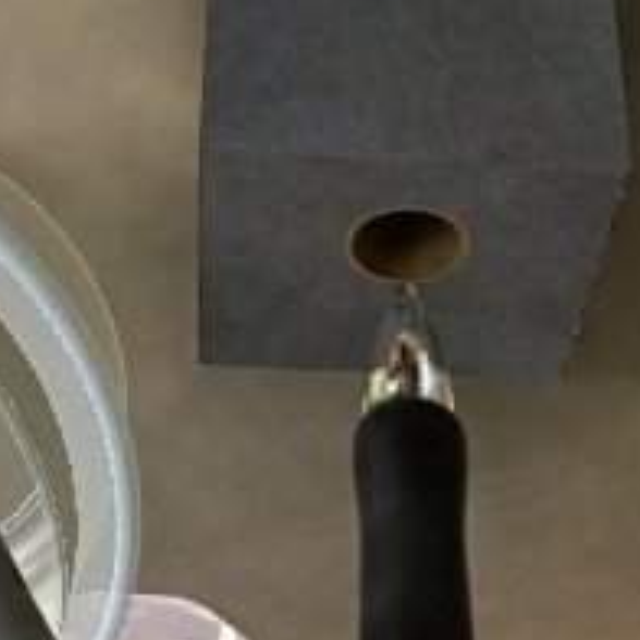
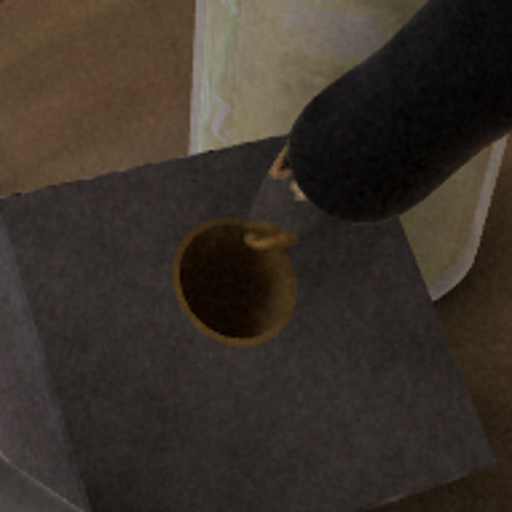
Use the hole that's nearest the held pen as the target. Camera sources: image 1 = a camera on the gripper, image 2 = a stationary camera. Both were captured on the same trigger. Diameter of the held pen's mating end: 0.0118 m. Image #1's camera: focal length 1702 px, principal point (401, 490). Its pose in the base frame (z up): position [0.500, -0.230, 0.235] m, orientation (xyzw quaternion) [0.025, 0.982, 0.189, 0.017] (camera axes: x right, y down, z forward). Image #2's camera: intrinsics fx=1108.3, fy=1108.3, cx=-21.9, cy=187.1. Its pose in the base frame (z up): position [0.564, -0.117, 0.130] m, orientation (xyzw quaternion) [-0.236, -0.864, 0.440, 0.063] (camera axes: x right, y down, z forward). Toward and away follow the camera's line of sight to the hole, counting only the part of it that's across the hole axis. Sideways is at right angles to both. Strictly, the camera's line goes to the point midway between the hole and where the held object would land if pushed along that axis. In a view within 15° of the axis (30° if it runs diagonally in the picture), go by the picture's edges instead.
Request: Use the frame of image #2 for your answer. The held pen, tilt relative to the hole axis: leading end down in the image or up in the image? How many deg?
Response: Down, 3°
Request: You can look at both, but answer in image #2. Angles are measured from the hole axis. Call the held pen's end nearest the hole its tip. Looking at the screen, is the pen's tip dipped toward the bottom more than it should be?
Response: Yes
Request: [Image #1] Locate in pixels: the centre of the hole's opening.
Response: (407, 246)
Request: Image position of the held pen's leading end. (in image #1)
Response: (404, 290)
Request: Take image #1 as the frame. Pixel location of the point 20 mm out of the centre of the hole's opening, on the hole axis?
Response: (410, 396)
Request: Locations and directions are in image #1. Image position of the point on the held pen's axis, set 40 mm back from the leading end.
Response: (414, 613)
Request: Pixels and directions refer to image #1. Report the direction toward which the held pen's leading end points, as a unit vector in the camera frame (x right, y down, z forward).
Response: [-0.02, -0.83, 0.55]
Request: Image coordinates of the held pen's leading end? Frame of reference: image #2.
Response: (254, 236)
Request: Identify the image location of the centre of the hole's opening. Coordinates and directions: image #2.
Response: (235, 280)
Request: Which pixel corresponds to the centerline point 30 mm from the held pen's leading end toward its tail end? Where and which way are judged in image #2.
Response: (422, 104)
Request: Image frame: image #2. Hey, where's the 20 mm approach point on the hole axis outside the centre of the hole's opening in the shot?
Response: (330, 227)
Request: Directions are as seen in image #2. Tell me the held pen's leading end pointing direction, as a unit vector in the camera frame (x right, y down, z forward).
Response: [-0.19, 0.37, 0.91]
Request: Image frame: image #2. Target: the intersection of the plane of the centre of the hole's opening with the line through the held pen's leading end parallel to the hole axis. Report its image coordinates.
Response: (220, 257)
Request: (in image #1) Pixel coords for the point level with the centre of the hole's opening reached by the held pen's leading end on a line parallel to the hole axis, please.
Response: (403, 230)
